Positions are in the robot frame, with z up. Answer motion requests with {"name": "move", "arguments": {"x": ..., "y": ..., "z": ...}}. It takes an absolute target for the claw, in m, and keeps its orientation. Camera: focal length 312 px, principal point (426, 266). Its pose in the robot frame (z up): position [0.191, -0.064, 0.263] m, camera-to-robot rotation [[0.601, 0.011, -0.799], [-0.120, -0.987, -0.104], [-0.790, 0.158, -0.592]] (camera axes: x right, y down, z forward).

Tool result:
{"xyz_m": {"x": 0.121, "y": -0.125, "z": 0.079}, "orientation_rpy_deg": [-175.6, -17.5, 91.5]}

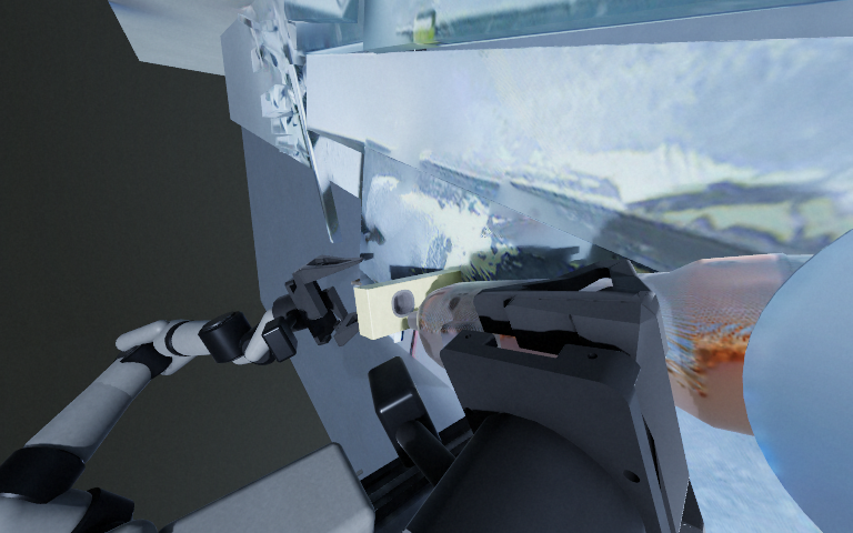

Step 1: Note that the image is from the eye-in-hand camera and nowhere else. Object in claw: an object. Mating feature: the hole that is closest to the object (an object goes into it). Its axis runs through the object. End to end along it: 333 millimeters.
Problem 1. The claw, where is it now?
{"x": 0.121, "y": -0.125, "z": 0.079}

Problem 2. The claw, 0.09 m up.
{"name": "move", "arguments": {"x": 0.121, "y": -0.125, "z": 0.169}}

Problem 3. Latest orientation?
[-175.6, -17.5, 91.5]
